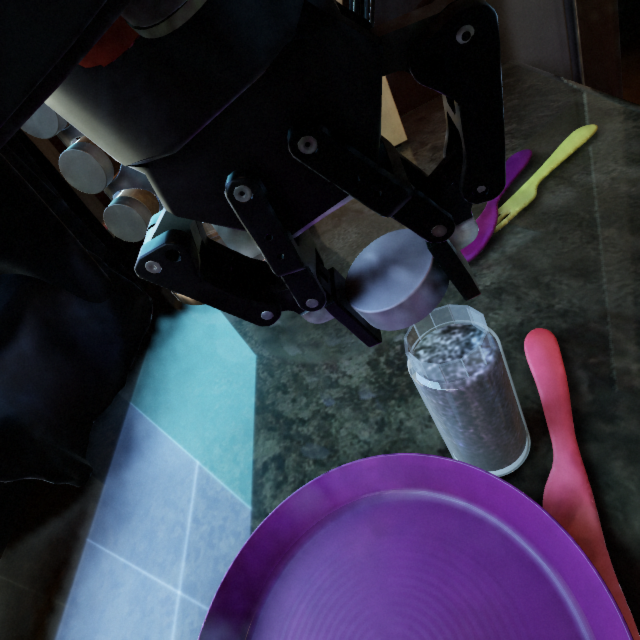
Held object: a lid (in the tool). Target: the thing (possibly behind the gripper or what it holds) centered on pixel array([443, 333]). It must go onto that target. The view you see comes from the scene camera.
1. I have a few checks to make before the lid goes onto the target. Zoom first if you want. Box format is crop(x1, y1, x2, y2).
crop(280, 210, 490, 420)
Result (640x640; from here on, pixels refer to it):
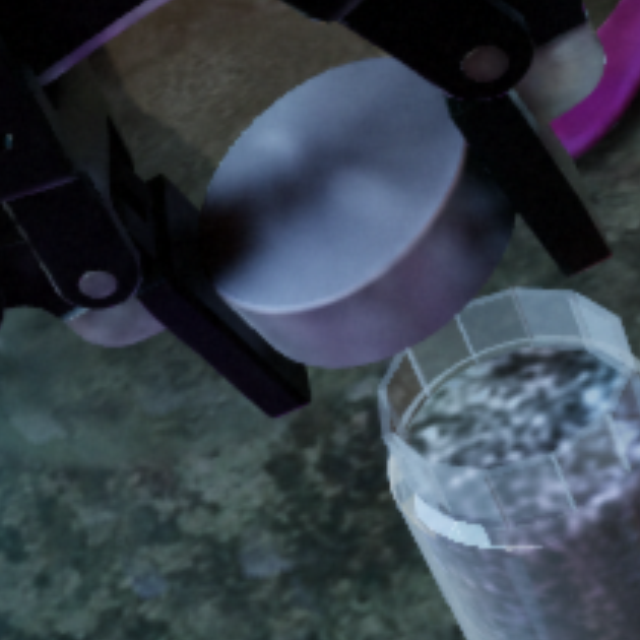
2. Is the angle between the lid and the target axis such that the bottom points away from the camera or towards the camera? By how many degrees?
Away, 7.8°
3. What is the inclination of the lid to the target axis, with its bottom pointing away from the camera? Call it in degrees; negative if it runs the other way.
7.8
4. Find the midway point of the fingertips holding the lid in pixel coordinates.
(428, 297)
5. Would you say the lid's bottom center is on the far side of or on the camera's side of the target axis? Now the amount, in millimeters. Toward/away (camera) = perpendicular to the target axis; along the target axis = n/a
Far side, 13.3 mm
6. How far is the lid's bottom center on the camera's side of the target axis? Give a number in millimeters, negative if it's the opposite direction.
-13.3
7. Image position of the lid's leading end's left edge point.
(254, 315)
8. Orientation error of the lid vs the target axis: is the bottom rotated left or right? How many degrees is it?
Right, 11.9°
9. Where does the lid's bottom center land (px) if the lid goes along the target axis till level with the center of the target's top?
(423, 341)
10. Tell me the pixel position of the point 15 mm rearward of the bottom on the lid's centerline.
(324, 178)
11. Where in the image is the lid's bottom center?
(377, 239)
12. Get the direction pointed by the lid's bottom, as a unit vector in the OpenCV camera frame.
[0.60, 0.51, 0.62]
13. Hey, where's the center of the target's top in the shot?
(499, 376)
